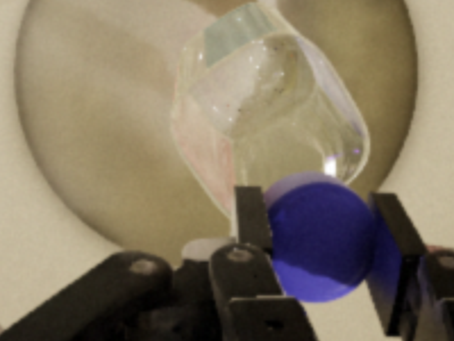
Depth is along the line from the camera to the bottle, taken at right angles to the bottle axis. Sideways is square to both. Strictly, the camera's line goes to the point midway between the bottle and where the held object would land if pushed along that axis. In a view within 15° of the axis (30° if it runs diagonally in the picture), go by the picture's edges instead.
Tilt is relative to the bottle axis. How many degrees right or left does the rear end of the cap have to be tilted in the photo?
4.3° left.

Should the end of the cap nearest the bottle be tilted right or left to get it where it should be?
right

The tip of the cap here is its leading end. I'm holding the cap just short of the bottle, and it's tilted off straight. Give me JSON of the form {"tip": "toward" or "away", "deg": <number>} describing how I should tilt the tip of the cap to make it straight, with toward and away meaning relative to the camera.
{"tip": "toward", "deg": 11.0}

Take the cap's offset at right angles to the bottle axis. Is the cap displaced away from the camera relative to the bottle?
Yes

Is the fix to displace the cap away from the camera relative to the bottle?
No
